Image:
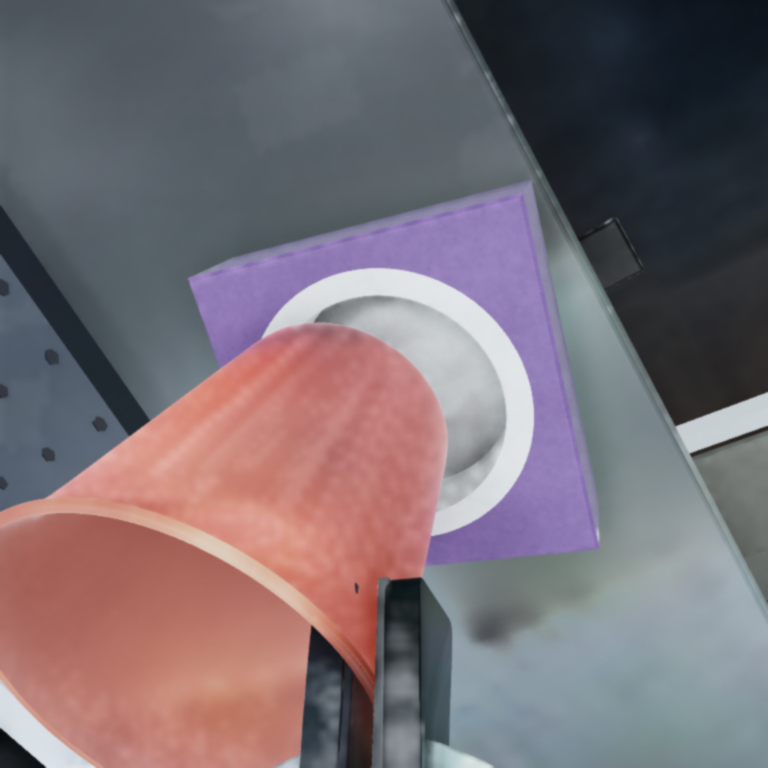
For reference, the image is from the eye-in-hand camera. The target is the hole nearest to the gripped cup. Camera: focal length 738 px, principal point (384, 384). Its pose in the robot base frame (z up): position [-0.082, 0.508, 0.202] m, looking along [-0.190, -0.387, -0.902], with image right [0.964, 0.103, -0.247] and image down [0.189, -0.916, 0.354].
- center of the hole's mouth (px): (385, 412)
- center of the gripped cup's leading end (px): (341, 418)
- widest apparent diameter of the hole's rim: 239 px
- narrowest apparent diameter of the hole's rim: 213 px
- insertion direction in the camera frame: [0.25, -0.35, 0.90]
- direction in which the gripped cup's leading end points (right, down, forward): [0.30, -0.51, 0.80]
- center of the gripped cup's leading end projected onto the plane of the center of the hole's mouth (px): (348, 409)
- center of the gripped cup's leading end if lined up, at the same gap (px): (379, 421)

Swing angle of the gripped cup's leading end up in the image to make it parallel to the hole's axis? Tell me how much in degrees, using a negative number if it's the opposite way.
-10

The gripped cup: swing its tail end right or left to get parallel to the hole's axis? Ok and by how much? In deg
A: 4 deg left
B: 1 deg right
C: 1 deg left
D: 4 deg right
D

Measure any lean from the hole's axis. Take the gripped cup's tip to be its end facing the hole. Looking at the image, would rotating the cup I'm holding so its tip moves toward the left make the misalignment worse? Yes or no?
No

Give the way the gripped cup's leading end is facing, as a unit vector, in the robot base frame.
[0.04, 0.19, -0.98]

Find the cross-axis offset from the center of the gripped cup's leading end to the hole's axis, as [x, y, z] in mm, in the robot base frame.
[10.1, 1.4, 0.0]

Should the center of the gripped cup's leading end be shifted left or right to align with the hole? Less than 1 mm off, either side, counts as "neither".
right

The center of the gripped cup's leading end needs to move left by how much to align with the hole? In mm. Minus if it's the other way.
-10.2

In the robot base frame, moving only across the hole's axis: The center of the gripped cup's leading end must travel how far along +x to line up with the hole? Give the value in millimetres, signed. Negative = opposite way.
10.1
